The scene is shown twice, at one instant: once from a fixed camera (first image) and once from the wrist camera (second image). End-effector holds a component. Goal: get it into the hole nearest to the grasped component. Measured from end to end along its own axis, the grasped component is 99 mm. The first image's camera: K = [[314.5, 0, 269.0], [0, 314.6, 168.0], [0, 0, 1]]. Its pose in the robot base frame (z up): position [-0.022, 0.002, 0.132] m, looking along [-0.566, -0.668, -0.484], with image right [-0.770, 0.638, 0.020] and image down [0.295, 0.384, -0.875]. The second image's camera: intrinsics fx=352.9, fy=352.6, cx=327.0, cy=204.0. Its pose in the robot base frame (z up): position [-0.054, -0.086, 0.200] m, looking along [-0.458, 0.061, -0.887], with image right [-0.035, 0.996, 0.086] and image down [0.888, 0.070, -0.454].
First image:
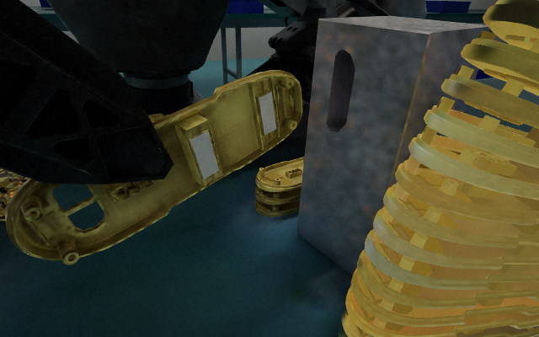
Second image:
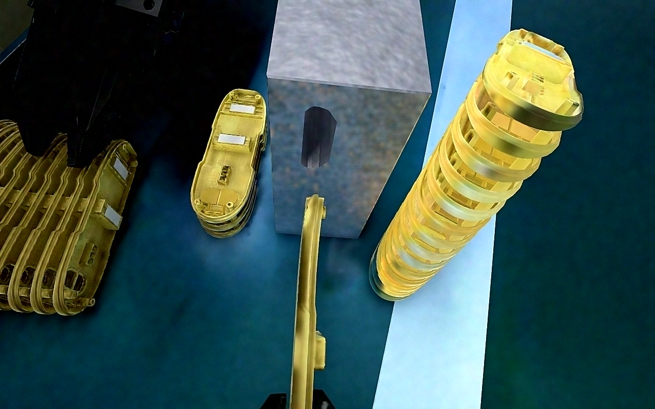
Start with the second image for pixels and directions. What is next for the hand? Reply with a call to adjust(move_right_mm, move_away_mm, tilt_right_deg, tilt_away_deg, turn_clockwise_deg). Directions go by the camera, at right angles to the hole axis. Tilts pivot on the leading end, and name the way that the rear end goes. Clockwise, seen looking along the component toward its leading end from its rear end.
adjust(0.0, 3.1, 0, -12, 0)
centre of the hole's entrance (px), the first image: (340, 94)
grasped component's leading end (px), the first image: (299, 96)
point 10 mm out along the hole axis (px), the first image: (325, 98)
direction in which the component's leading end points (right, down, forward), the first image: [0.75, -0.48, 0.46]
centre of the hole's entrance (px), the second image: (317, 141)
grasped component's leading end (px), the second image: (314, 198)
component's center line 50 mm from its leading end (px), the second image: (306, 361)
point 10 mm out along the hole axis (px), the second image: (316, 163)
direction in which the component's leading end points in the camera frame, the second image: [0.04, -0.96, 0.26]
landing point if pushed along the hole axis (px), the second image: (318, 136)
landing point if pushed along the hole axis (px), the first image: (341, 87)

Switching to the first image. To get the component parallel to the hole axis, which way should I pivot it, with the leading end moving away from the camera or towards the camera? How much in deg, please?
away, 4.2°

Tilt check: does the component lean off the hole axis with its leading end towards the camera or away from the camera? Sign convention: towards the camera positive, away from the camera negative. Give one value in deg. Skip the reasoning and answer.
4.2
